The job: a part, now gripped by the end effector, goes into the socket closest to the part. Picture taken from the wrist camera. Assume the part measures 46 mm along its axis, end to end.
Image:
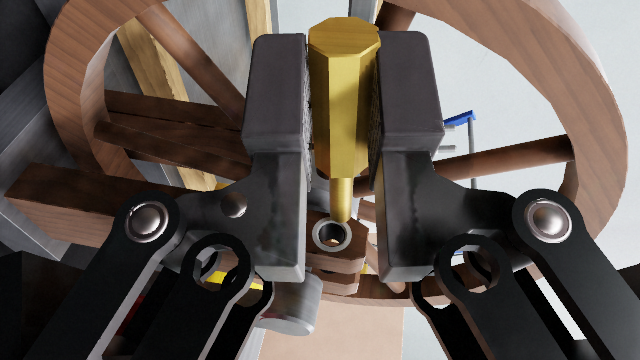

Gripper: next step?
Move the part 1.8 mm left and 4.7 mm to the near side. Then push it straight in.
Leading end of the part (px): (340, 215)
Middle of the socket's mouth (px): (331, 234)
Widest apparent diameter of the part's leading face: 21 px
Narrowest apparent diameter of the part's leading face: 18 px
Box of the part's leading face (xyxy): [329, 207, 351, 225]
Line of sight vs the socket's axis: 29°
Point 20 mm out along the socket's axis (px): (333, 181)
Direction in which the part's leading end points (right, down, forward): [0.03, 0.62, 0.78]
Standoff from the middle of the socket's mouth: 0.4 mm
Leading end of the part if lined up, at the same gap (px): (331, 233)
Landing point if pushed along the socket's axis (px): (340, 216)
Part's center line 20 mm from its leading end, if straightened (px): (343, 160)
